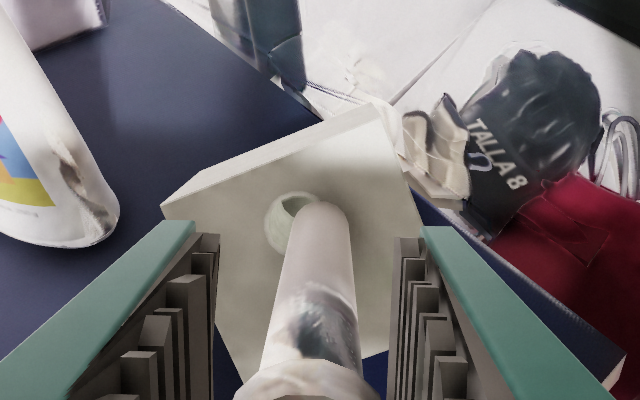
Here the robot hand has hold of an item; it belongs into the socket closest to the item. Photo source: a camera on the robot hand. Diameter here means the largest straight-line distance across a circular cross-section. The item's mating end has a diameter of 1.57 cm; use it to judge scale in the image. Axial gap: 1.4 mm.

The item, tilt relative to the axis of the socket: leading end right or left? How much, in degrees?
Left, 1°
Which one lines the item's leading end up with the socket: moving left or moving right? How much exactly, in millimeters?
Left, 6.3 mm
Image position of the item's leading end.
[320, 228]
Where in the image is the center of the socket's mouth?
[298, 225]
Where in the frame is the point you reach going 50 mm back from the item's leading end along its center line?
[316, 295]
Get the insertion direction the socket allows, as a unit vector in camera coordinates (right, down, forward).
[0.03, -0.22, 0.97]
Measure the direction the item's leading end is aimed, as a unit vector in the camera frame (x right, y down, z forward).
[0.02, -0.23, 0.97]
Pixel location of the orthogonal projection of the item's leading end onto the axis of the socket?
[298, 226]
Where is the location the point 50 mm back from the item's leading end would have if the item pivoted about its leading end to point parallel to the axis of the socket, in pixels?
[314, 293]
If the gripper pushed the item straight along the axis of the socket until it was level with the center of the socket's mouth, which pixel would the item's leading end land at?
[320, 227]
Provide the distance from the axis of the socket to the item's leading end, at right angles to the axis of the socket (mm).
6.3 mm
